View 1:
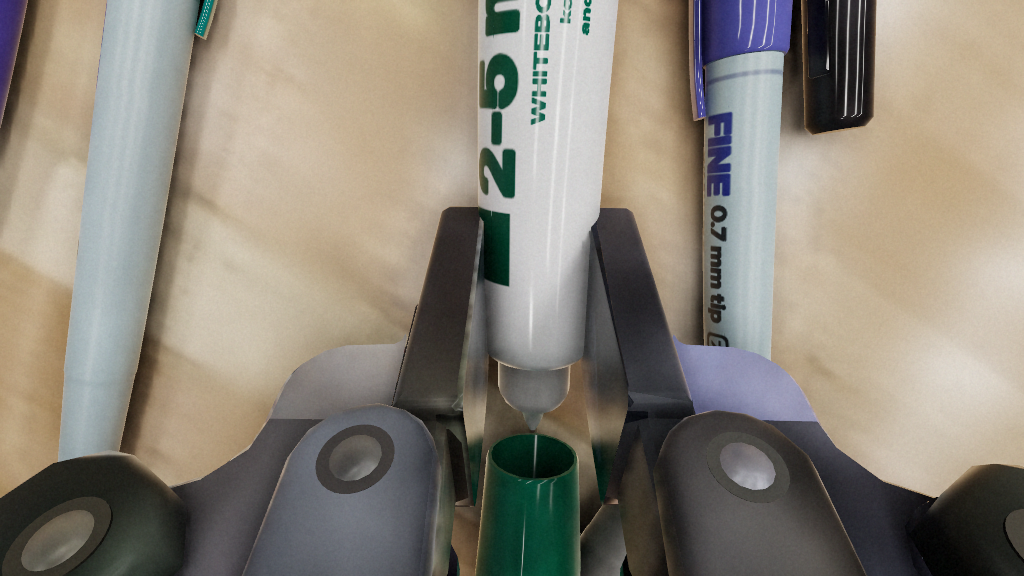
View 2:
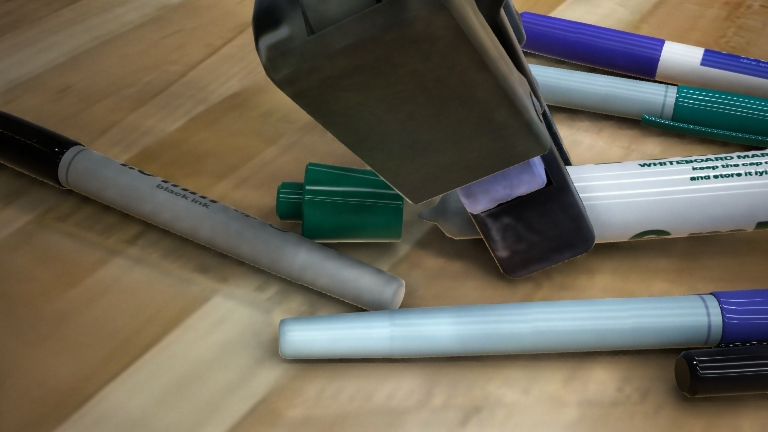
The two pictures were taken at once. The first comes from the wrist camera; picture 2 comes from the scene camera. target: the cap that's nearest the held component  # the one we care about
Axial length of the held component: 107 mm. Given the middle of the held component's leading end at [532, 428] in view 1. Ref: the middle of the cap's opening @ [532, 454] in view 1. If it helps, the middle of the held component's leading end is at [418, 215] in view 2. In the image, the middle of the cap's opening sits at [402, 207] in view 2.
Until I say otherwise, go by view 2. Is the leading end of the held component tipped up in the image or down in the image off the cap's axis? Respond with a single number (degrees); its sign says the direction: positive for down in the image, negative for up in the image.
7.1
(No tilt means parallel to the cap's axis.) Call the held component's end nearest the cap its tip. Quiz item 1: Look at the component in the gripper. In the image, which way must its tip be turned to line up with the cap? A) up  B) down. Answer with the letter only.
A
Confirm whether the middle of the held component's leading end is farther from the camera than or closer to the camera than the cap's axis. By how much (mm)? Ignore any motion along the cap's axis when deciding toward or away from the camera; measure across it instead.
farther, 1.5 mm
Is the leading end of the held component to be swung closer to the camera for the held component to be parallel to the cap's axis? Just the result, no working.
yes
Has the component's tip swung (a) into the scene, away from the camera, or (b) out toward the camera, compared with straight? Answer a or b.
a
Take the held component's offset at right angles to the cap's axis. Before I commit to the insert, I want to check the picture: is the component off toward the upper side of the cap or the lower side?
It's off toward the lower side in the picture.
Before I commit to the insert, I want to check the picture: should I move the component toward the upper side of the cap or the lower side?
Move it toward the upper side in the picture.
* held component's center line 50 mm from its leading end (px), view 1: [546, 121]
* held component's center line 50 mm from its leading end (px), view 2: [640, 198]
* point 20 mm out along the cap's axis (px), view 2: [490, 211]
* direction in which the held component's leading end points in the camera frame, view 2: [-0.99, 0.08, 0.08]
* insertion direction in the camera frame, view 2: [-1.00, -0.05, 0.00]
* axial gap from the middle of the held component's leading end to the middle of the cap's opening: 3.7 mm
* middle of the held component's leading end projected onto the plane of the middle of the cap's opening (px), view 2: [402, 215]
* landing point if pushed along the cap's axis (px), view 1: [531, 447]
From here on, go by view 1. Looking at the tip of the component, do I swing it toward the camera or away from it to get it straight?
Toward
